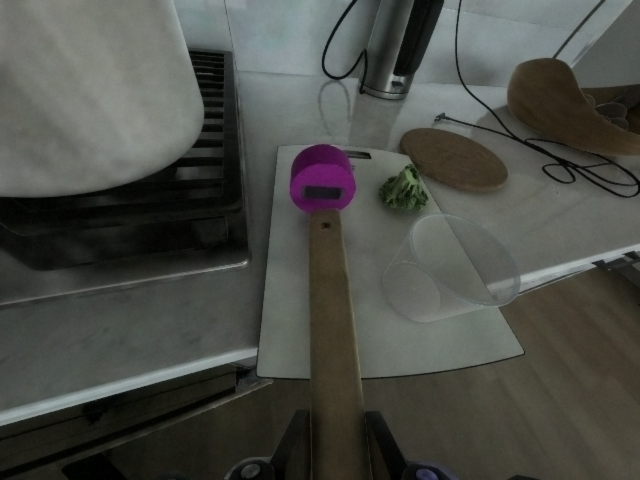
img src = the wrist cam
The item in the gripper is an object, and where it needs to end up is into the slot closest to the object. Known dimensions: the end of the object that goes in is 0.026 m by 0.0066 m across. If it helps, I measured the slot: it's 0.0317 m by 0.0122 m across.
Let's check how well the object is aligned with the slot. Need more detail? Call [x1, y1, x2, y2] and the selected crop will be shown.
[240, 130, 430, 320]
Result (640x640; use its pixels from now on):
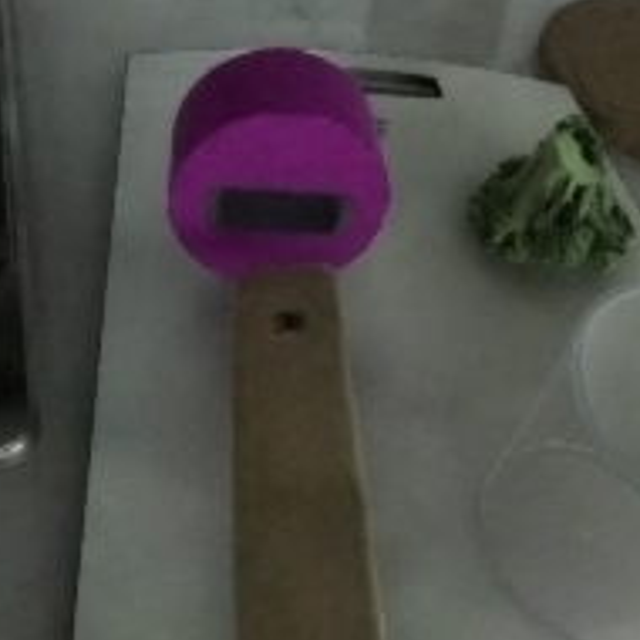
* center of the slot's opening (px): (278, 212)
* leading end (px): (284, 271)
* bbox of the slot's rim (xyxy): [214, 188, 345, 233]
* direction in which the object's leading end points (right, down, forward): [-0.03, -0.81, 0.59]
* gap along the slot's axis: 13.4 mm
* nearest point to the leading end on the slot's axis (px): (281, 249)
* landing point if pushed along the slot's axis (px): (281, 234)
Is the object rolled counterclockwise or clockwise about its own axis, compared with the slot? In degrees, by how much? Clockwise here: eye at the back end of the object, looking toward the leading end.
counterclockwise, 13 deg
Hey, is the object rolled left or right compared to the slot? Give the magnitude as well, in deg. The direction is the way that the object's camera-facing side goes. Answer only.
left, 13 deg
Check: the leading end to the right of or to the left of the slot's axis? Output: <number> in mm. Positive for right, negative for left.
0.4
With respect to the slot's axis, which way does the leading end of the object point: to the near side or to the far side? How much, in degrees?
far side, 1 deg
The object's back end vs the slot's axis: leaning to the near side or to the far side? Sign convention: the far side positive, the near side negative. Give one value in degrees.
-1
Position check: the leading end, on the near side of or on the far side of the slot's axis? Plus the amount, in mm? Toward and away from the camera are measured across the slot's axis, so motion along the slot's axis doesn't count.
far side, 7.4 mm
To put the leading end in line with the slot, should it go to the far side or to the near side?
near side
